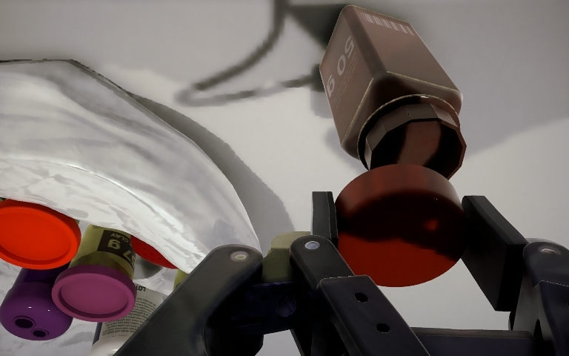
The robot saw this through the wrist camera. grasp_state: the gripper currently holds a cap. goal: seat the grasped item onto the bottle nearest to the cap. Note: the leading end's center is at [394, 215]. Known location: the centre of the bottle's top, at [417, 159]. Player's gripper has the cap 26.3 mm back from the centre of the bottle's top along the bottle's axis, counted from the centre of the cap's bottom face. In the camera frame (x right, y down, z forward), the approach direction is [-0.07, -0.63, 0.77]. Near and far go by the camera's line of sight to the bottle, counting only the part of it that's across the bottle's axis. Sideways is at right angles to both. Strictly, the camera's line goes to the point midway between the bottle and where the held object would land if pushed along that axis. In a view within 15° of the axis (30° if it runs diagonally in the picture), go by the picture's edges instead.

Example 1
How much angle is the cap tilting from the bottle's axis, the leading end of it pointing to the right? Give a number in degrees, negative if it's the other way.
4.3
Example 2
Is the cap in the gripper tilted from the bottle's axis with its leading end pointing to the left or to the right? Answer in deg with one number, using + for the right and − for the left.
4.3
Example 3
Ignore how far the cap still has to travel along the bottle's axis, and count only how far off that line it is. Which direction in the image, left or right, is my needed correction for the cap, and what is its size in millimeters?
Right, 15.4 mm
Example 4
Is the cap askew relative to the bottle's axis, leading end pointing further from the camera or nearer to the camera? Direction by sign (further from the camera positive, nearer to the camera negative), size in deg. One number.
6.6
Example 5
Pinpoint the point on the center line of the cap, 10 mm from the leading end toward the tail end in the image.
[399, 234]
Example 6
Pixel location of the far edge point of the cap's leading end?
[413, 257]
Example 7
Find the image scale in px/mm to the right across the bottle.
2.7
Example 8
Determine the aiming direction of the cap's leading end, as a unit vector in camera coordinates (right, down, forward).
[0.05, -0.57, 0.82]
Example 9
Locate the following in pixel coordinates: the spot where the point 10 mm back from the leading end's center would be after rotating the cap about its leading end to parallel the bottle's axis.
[402, 236]
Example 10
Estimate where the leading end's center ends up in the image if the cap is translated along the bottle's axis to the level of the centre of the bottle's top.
[378, 169]
